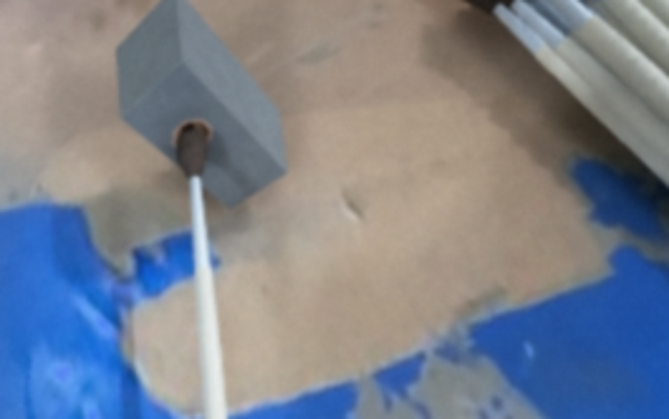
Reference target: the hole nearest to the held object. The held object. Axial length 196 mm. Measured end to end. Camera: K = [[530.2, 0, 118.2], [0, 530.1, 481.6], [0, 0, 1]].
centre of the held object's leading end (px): (190, 134)
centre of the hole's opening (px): (192, 136)
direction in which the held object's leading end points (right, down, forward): [-0.05, -0.98, 0.21]
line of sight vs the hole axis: 45.4 deg
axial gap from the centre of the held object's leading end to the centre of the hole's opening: 2.5 mm
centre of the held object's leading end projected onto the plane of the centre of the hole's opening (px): (190, 129)
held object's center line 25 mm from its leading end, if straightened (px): (196, 191)
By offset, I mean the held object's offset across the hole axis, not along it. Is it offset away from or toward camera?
Toward
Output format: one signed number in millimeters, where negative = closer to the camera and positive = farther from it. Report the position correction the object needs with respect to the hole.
3.6
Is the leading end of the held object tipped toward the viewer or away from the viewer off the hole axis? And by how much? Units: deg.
toward, 0.1 deg
